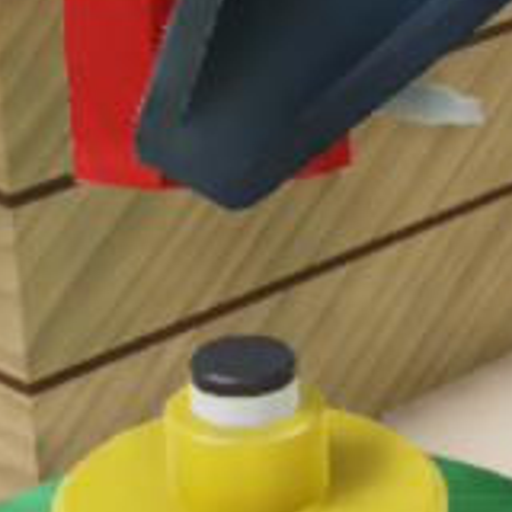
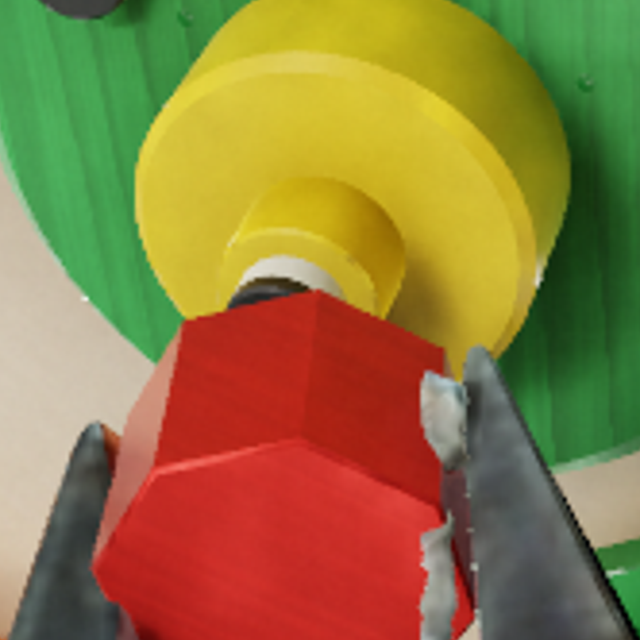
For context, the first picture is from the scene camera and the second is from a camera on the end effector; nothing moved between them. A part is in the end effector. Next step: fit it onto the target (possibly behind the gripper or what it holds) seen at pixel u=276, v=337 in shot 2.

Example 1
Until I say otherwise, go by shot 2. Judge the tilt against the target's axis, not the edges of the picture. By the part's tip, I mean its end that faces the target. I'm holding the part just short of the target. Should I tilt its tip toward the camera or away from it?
Toward the camera.
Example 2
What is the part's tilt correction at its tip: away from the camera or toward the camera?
The tip needs 8° toward the camera.
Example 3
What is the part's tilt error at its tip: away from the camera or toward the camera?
The tip is off by 8° away from the camera.
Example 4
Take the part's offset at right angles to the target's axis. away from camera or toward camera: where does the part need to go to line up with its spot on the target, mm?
away from camera, 5.0 mm
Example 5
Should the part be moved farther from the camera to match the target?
Yes
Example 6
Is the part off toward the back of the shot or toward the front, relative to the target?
Toward the front
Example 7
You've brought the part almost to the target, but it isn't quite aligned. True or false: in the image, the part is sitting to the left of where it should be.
False
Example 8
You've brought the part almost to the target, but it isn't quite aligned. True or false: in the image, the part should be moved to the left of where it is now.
True
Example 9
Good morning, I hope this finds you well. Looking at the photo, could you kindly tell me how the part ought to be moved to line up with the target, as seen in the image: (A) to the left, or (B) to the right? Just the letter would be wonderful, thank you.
A
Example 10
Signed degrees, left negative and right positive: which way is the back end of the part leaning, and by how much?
+11°
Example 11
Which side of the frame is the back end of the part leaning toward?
Right
